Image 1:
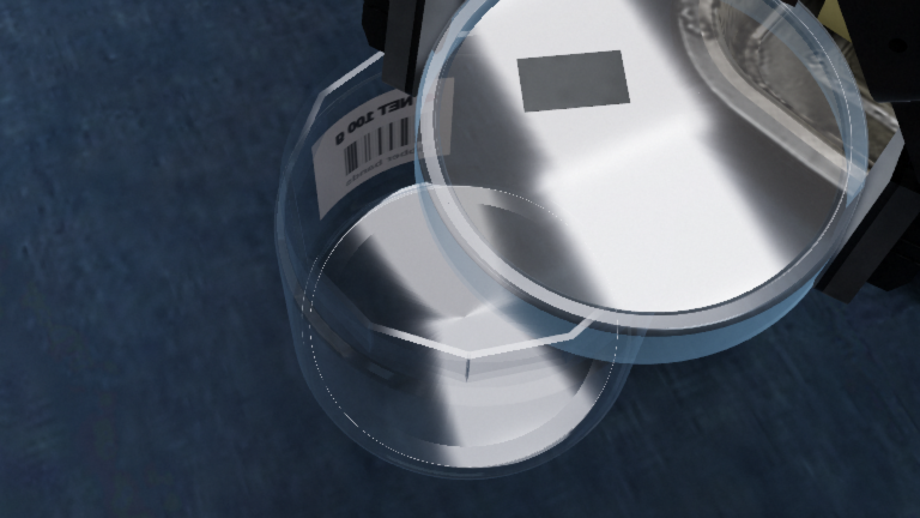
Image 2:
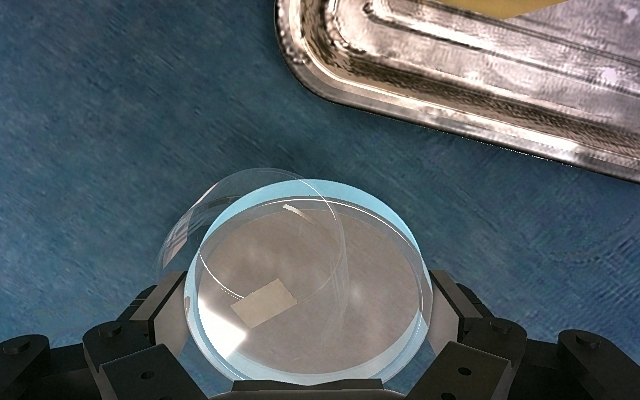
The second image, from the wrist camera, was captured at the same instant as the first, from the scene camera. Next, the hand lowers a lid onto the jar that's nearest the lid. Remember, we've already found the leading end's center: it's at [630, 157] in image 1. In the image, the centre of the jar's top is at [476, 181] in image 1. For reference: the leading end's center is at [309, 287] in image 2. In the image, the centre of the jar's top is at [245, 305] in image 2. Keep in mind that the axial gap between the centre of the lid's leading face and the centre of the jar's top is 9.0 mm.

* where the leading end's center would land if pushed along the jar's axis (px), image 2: [310, 275]
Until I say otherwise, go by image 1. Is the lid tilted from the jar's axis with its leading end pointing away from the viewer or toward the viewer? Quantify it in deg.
away, 4.8 degrees
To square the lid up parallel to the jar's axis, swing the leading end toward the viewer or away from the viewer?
toward
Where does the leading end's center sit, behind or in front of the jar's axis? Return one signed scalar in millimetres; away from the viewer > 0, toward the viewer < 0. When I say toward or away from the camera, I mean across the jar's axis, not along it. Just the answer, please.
6.3
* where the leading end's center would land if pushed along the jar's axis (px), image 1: [623, 182]
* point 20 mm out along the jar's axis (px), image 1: [481, 124]
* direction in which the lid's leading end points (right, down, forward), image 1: [-0.01, 0.39, 0.92]
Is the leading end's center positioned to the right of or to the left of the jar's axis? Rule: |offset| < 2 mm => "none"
right
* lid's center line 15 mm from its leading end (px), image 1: [642, 119]
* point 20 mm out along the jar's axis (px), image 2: [234, 336]
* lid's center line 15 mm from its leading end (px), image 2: [308, 313]
